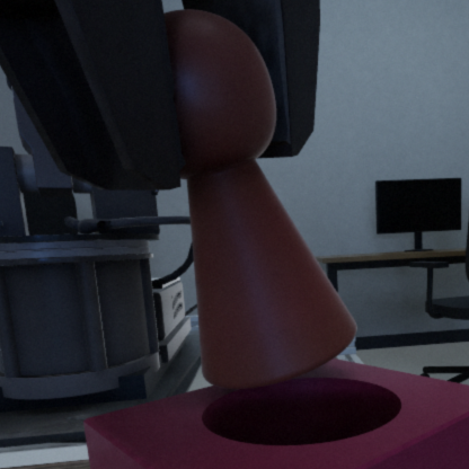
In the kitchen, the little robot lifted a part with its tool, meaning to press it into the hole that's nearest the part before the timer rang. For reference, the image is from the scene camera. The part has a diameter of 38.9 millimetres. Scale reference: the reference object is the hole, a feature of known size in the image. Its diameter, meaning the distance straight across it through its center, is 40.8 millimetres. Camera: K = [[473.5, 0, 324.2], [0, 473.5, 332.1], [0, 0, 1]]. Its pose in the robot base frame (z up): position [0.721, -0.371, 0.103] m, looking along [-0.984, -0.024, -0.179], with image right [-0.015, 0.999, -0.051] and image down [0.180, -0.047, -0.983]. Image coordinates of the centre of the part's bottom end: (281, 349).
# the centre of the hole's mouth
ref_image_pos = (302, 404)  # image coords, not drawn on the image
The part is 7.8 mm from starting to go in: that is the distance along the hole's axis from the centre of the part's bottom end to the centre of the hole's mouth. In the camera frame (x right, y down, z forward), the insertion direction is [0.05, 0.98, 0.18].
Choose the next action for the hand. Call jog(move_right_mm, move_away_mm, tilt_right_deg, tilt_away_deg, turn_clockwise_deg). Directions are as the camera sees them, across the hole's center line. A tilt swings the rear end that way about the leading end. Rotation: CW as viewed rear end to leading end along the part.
jog(4.0, -19.9, 13, 10, 0)

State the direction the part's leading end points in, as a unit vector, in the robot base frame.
[-0.18, 0.21, -0.96]

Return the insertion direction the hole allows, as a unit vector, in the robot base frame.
[0.00, 0.00, -1.00]

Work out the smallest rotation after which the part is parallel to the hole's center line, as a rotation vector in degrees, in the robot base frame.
[-12, -11, 0]

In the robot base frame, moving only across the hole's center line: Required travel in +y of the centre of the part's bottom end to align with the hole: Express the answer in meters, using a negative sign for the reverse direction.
0.0060

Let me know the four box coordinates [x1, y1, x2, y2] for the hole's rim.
[201, 377, 401, 445]

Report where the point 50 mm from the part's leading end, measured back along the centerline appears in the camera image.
(210, 137)

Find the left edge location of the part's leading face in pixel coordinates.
(204, 371)

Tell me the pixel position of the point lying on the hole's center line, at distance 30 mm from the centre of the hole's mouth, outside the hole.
(293, 259)

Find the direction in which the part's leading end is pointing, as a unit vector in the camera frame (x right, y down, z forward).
[0.26, 0.90, 0.35]

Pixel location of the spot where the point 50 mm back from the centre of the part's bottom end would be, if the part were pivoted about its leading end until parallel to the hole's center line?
(266, 134)

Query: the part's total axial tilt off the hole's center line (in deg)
16°
